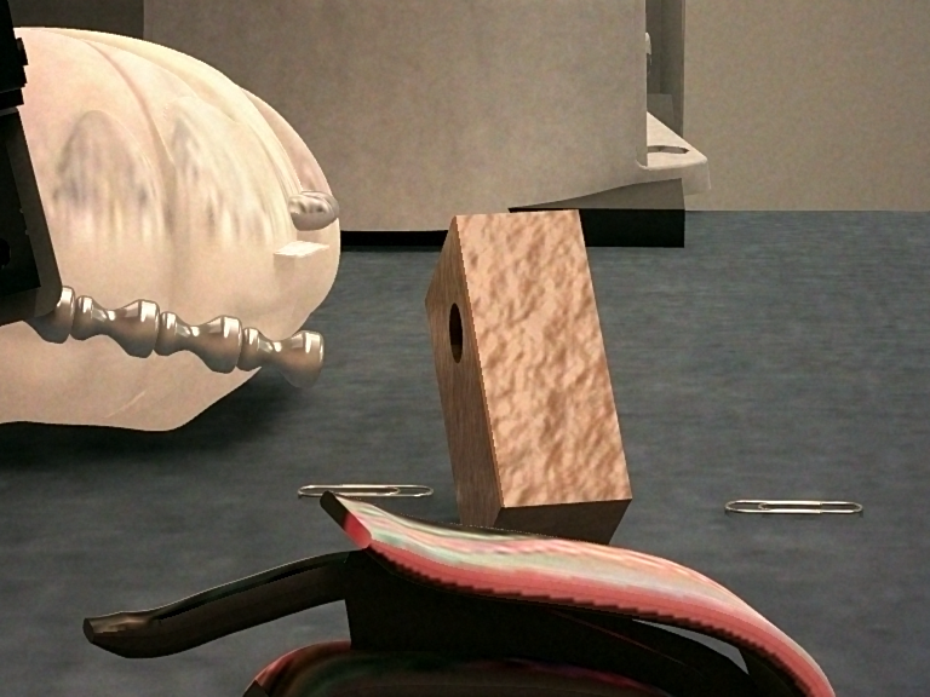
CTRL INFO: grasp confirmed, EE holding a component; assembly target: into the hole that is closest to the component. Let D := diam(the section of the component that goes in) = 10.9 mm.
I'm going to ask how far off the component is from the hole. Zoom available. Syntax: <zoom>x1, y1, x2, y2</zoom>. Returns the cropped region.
<zoom>70, 180, 520, 630</zoom>
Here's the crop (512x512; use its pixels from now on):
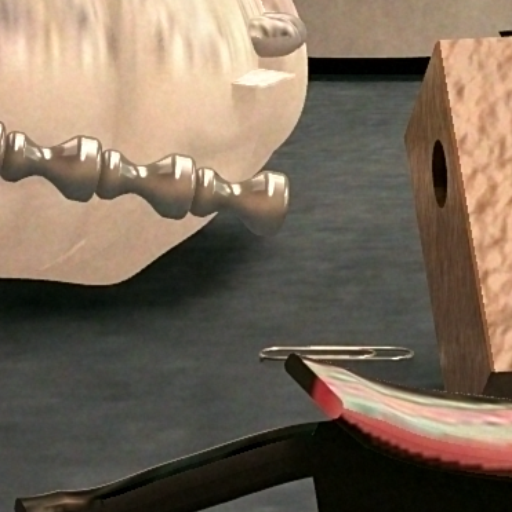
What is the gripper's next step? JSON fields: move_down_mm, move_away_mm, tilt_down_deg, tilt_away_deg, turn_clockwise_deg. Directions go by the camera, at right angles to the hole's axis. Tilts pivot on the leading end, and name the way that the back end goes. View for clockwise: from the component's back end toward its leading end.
{"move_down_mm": -3.9, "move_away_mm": -3.2, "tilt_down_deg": 13, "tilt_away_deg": 4, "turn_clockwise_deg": 0}
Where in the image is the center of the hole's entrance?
[439, 174]
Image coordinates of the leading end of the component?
[281, 206]
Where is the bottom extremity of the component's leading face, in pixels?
[276, 238]
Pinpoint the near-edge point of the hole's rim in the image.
[447, 173]
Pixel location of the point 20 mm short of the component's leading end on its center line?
[165, 185]
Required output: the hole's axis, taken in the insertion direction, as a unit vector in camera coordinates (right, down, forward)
[0.97, -0.06, 0.22]
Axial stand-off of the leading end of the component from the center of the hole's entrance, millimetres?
26.6 mm
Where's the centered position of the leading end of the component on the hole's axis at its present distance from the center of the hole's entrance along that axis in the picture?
[283, 182]
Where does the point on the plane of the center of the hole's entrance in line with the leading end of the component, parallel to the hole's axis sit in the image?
[436, 197]
